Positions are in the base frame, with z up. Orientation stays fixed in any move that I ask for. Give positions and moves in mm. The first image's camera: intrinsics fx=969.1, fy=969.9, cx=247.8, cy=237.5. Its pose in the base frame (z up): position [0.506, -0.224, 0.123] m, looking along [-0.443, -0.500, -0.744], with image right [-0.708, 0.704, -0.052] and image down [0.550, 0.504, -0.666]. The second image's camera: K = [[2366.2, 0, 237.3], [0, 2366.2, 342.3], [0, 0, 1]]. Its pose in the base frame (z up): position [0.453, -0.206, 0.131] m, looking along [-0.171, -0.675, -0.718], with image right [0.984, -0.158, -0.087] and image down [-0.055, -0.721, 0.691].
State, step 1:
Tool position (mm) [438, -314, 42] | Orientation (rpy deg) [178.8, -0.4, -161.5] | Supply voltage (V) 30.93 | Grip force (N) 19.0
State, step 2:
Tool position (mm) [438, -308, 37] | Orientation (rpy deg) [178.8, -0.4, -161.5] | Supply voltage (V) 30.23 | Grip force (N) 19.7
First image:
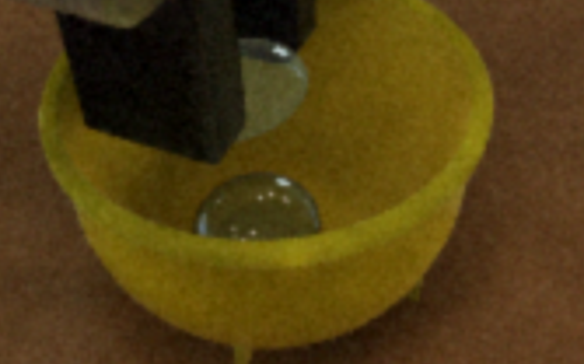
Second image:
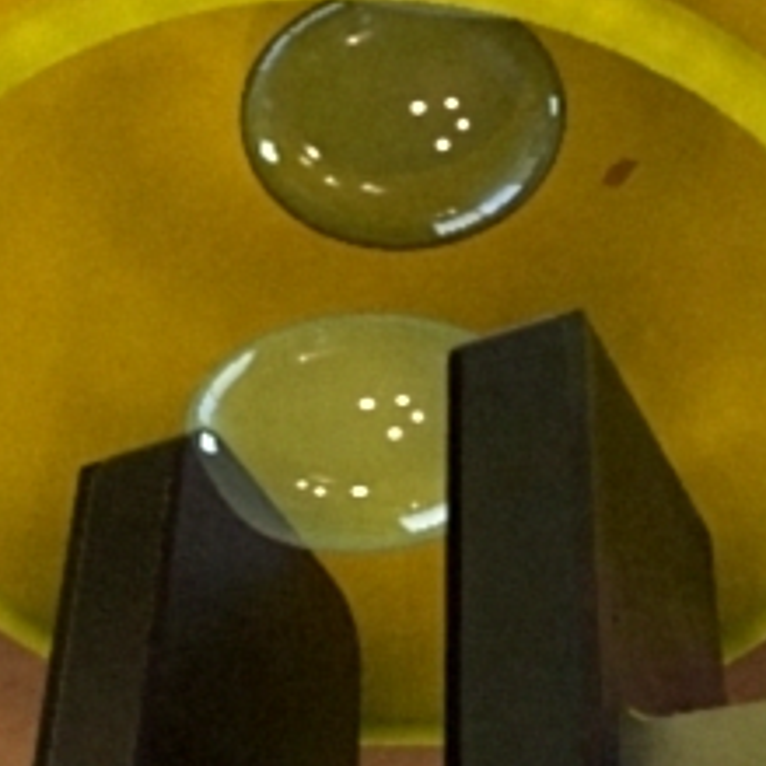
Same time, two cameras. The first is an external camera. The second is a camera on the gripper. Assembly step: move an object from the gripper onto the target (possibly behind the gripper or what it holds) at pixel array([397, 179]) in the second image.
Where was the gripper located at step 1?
[438, -314, 42]
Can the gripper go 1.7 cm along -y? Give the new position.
[438, -325, 37]
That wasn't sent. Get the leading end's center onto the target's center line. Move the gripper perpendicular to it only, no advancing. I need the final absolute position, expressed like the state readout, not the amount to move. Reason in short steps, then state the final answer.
Now at [438, -308, 37]
Move by [2, 4, 0]
x: 438 + 2 = 440
y: -308 + 4 = -304
z: 37 + 0 = 37
Answer: [440, -304, 37]
